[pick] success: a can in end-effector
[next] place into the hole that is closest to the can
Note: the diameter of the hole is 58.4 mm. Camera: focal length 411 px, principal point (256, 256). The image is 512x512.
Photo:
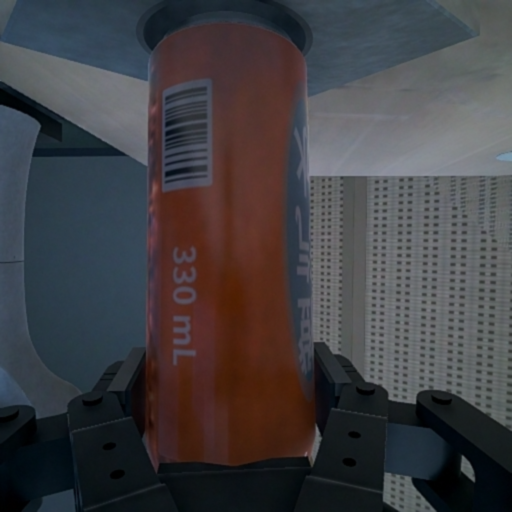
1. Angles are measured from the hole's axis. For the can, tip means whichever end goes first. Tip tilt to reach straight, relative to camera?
7° toward the camera.
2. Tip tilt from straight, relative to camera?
7° away from the camera.
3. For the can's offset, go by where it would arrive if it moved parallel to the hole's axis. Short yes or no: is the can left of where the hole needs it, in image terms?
No
